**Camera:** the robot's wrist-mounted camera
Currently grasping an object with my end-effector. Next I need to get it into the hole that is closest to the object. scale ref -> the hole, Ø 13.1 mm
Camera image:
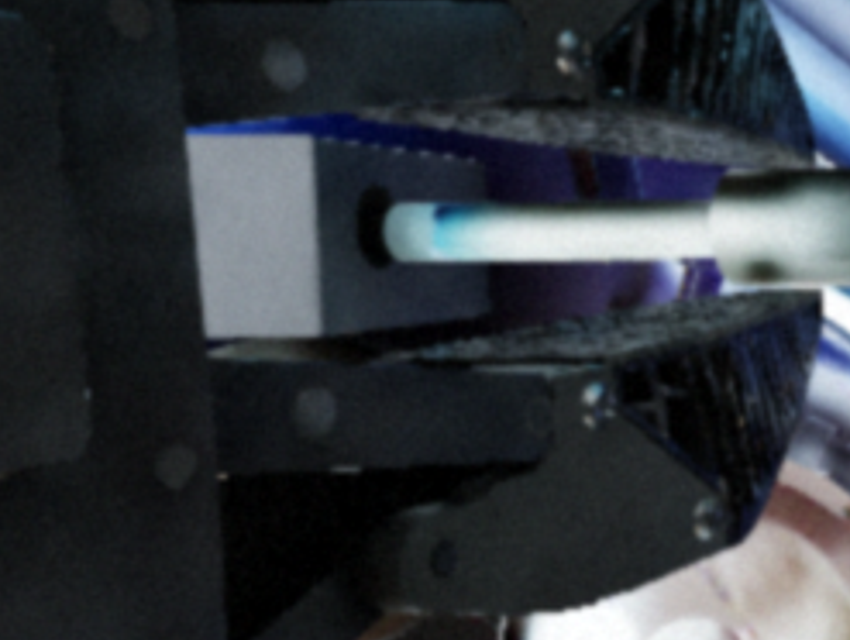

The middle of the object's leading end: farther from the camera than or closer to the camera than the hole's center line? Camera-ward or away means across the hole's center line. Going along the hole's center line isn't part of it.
closer
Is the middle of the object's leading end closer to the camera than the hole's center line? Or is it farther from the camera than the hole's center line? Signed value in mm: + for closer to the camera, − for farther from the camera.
2.5
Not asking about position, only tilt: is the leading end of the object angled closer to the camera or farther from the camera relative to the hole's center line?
farther
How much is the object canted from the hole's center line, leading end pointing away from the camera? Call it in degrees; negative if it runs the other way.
11
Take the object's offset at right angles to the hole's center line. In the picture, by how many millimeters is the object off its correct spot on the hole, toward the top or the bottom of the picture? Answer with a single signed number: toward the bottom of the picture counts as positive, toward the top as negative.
+0.9 mm
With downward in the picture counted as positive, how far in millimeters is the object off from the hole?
+0.9 mm
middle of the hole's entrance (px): (378, 226)
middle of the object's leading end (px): (403, 232)
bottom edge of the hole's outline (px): (380, 269)
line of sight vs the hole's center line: 64 deg
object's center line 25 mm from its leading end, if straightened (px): (575, 233)
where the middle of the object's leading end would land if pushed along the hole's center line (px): (370, 232)
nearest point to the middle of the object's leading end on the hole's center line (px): (411, 226)
